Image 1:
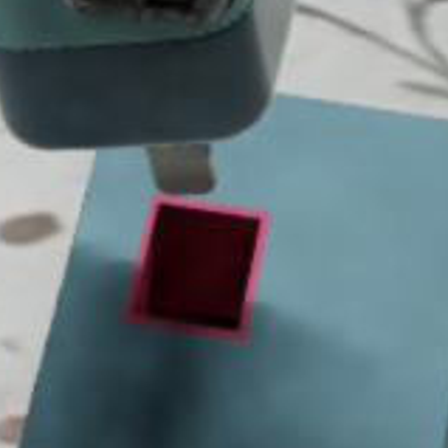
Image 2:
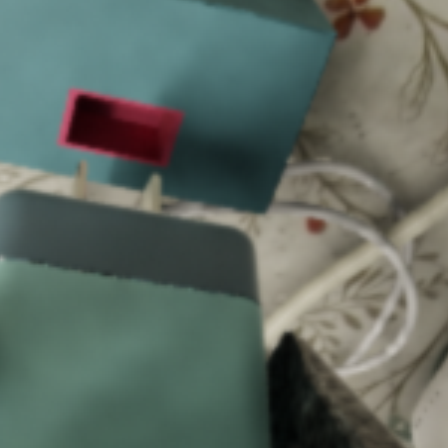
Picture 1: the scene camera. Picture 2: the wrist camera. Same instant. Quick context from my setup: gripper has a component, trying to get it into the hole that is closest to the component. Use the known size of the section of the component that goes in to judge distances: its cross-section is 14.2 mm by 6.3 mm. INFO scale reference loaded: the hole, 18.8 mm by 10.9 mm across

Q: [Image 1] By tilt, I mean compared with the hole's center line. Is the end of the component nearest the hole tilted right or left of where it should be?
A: right

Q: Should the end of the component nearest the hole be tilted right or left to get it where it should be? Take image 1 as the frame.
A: left

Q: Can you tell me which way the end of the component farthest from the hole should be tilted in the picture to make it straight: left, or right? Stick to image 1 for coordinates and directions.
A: Right

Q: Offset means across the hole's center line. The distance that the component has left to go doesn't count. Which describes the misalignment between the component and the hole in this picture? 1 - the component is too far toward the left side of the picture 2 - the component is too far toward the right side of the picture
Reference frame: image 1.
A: 1
